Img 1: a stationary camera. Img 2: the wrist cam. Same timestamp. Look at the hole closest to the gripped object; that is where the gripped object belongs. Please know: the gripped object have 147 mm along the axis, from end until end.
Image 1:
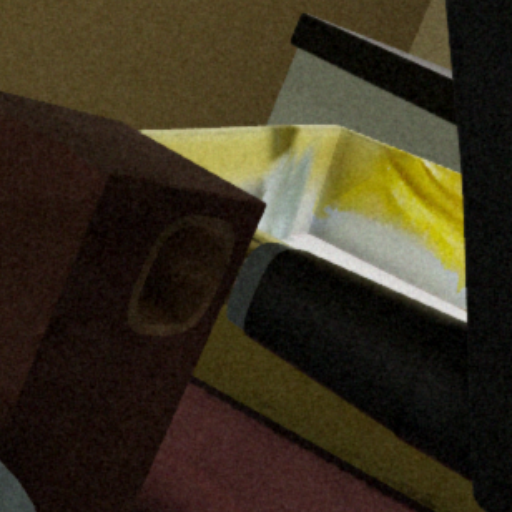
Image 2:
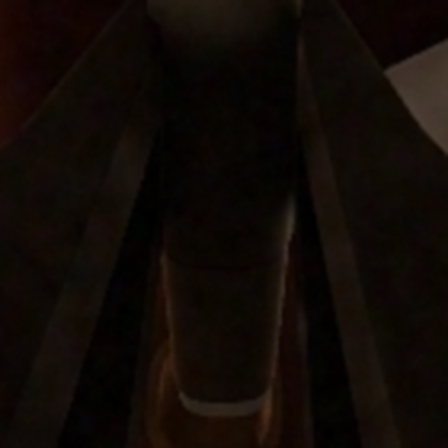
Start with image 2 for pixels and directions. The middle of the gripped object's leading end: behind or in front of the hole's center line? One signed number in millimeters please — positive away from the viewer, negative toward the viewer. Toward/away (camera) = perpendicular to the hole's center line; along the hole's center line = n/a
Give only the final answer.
-4.5
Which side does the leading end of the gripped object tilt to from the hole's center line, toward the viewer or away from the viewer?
away
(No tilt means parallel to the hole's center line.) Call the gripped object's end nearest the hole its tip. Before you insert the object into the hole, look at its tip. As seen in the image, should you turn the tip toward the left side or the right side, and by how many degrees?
The left side, 5 degrees
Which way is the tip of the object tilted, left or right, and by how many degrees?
Right, 5 degrees
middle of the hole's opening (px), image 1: (182, 276)
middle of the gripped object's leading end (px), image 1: (254, 281)
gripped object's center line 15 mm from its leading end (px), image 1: (357, 337)
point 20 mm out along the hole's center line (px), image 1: (300, 352)
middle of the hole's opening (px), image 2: (215, 395)
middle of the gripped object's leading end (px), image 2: (225, 372)
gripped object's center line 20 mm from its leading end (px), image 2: (225, 247)
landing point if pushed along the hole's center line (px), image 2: (216, 433)
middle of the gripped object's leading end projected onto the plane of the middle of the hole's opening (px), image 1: (194, 244)
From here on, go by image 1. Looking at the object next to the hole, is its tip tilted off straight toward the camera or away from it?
Its tip is tilted off toward the camera.
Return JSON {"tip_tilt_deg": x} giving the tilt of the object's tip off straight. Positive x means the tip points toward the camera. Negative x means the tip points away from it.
{"tip_tilt_deg": 5}
